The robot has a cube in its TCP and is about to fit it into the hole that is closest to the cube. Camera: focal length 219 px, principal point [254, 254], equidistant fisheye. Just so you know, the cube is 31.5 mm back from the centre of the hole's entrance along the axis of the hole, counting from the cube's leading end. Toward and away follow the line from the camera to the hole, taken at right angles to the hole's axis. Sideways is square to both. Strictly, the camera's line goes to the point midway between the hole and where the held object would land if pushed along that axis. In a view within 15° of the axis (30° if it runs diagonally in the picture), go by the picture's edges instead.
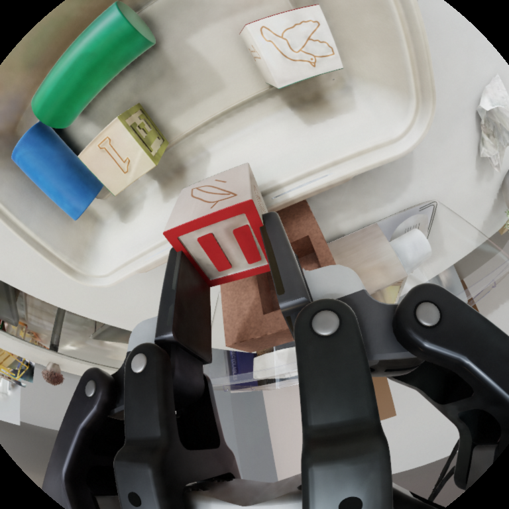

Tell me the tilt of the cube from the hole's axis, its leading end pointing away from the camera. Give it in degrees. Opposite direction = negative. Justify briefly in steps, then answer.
Leading end at [241, 251]
20 mm back along its center line: [220, 214]
If it were straight, that would be at [212, 223]
The difference has a component of 2.6 px farther from the camera
At about 1.56 px/mm, that's 2.6 / 1.56 = 1.7 mm
Its rear end leans asin(1.7 / 20) = 5° that way, so its leading end points closer to the camera
Answer: -5
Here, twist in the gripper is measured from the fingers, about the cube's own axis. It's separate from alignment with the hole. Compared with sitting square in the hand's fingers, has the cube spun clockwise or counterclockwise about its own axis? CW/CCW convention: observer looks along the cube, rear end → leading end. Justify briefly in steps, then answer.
Across its leading end, its midline runs from [209, 261] to [275, 241]
Square in the fingers, that would run from [209, 263] to [275, 239]
So it's rolled about 5° clockwise
Answer: Clockwise
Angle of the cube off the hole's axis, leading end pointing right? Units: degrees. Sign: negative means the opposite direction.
-13
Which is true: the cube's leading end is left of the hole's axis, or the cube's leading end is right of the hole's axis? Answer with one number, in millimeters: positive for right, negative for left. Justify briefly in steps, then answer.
Leading end at [241, 251], hole at [287, 273]
Gap along the axis ≈ 31.5 mm
Pushed straight in, it lands at [271, 281]
Its miss has a component of 16.6 px left
Scale that way ≈ 1.92 px/mm
Offset = 16.6 / 1.92 = 8.6 mm
Answer: -8.6
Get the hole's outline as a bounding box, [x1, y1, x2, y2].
[253, 234, 329, 315]
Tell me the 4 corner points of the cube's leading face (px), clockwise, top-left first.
[212, 239], [271, 220], [280, 268], [206, 288]
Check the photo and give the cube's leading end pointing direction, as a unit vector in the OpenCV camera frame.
[0.33, 0.67, 0.67]
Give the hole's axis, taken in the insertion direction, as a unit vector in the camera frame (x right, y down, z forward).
[0.47, 0.48, 0.74]
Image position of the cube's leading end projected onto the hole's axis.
[260, 241]
